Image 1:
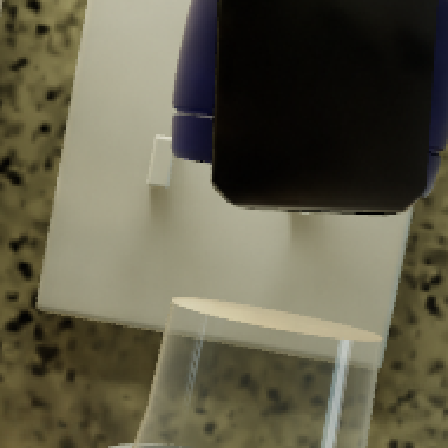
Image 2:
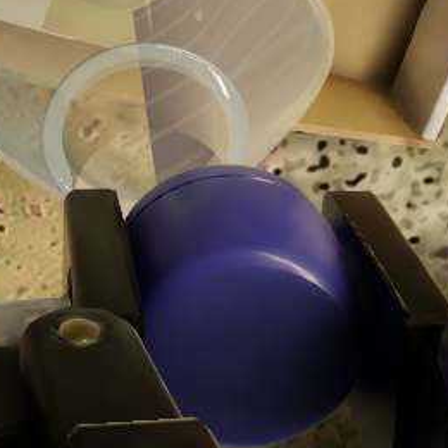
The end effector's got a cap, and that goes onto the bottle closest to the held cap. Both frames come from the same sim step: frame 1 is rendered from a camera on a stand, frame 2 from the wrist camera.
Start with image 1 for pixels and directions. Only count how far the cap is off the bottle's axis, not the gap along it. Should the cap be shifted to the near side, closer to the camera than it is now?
Yes
